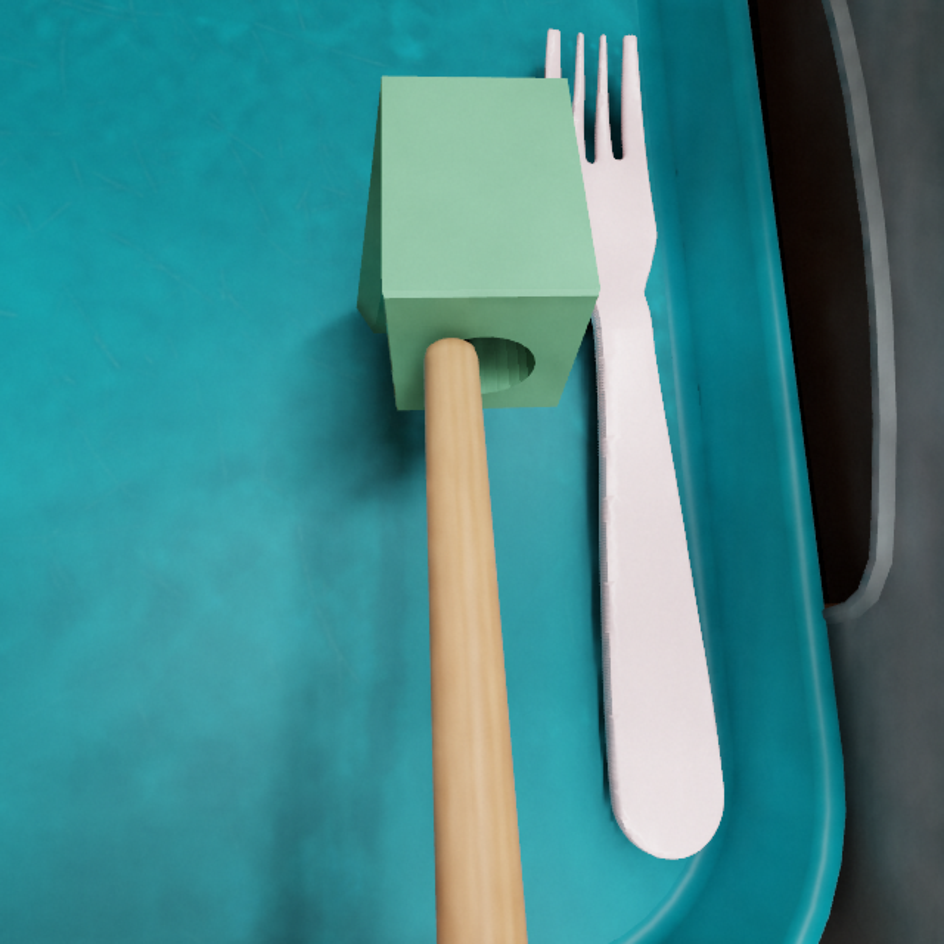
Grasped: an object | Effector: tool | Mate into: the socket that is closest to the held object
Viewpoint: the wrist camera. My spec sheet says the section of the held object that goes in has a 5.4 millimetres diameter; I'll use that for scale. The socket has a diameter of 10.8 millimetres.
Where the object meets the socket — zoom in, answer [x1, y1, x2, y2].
[300, 210, 760, 670]
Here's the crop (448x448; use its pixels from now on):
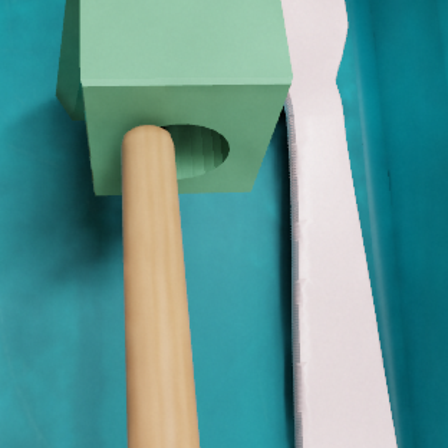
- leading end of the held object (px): [146, 135]
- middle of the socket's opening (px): [177, 153]
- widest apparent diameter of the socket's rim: 104 px
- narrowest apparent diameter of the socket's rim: 55 px
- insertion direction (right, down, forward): [-0.05, -0.93, 0.37]
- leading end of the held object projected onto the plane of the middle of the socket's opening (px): [146, 124]
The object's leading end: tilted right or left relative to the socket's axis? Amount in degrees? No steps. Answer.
0°
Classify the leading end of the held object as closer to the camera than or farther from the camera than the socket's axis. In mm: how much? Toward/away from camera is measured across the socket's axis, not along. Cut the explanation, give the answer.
5.7 mm closer
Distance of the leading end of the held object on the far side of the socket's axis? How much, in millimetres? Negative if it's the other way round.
-5.7
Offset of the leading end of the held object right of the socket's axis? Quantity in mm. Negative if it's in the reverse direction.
-3.0
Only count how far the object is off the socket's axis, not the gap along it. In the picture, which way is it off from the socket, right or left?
left
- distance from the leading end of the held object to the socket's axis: 6.4 mm
